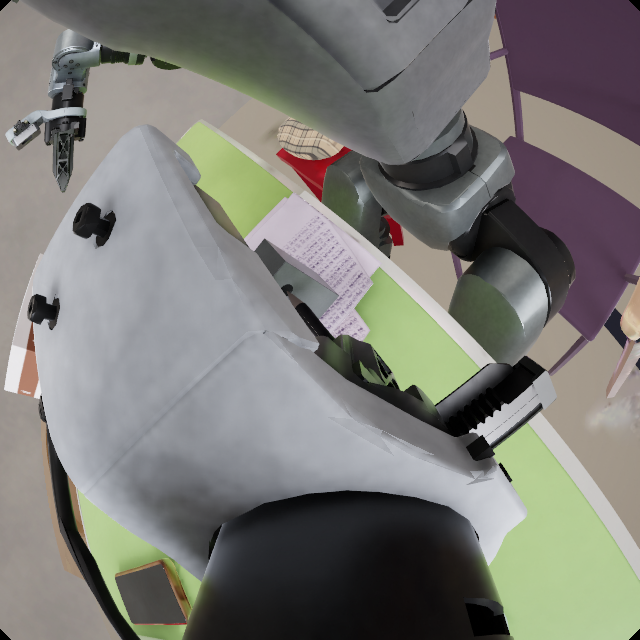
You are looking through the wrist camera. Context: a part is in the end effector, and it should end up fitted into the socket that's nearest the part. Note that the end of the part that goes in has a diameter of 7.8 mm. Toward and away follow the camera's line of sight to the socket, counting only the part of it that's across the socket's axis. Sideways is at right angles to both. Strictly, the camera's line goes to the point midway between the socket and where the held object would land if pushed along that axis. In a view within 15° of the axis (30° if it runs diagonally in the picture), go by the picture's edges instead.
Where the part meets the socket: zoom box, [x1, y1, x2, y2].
[220, 260, 320, 360]
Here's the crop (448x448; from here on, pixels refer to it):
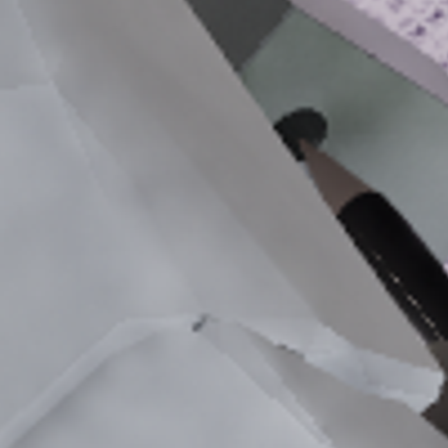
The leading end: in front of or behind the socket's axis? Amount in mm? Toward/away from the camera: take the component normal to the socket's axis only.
Behind, 0.4 mm
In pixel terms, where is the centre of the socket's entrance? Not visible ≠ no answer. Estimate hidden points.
(295, 137)
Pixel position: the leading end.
(301, 140)
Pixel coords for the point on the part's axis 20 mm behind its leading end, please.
(377, 234)
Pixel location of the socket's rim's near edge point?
(280, 118)
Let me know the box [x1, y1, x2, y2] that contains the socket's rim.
[264, 108, 326, 166]
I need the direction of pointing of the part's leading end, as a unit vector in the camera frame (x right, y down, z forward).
[-0.54, -0.65, 0.54]
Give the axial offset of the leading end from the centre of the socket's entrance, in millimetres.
0.7 mm
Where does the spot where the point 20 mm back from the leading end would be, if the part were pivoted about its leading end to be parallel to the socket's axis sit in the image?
(374, 230)
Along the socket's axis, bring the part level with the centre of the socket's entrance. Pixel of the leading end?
(298, 137)
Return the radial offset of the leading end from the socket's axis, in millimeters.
0.5 mm
